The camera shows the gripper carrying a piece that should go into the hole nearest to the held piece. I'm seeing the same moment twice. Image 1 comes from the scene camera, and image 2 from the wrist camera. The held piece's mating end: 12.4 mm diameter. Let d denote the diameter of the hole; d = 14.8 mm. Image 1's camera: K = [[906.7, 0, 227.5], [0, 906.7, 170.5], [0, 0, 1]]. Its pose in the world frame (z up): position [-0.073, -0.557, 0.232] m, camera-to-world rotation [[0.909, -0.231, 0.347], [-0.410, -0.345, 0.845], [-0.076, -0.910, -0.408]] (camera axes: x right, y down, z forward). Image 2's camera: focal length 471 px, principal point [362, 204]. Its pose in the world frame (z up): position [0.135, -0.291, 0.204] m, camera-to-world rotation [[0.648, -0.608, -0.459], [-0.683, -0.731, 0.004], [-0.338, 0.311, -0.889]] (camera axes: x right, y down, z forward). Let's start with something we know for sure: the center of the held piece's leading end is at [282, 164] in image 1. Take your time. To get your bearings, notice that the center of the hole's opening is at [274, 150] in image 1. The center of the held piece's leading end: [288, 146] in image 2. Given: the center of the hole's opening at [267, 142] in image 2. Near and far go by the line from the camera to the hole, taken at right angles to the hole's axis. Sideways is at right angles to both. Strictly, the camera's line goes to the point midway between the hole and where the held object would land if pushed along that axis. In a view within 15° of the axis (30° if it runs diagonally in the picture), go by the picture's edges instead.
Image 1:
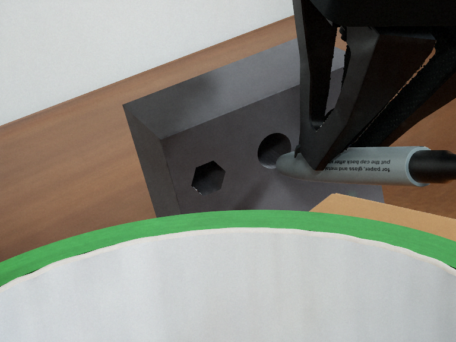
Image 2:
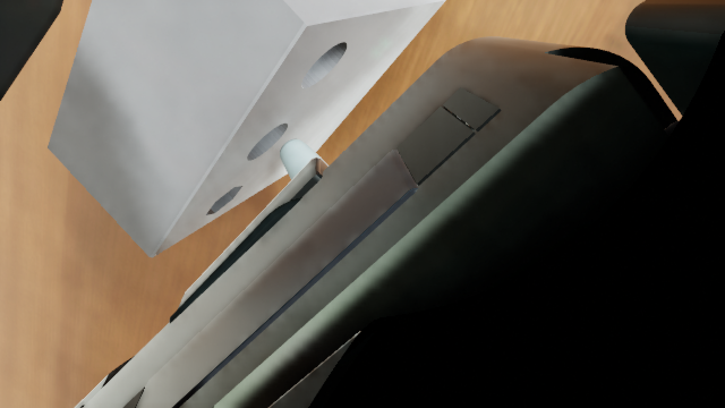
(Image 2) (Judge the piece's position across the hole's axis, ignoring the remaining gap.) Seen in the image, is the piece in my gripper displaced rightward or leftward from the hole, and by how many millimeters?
Rightward, 4 mm
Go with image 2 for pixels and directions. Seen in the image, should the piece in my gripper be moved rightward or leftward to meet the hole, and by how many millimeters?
Leftward, 4 mm
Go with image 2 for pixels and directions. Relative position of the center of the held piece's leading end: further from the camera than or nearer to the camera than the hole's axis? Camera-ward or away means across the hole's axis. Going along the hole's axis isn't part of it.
Further
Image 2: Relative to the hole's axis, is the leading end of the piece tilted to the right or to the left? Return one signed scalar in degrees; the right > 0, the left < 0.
5
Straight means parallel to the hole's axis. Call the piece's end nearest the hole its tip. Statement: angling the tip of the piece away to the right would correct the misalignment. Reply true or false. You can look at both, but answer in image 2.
false
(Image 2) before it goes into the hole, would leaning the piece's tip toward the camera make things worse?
no
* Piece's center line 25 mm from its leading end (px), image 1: [316, 165]
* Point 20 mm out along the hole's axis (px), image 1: [298, 168]
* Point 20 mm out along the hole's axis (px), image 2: [317, 194]
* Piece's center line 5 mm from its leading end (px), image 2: [298, 158]
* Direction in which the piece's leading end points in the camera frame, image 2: [-0.59, -0.74, 0.33]
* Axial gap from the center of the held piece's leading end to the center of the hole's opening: 4 mm
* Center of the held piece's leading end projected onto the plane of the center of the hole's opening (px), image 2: [279, 135]
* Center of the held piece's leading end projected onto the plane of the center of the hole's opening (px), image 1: [278, 161]
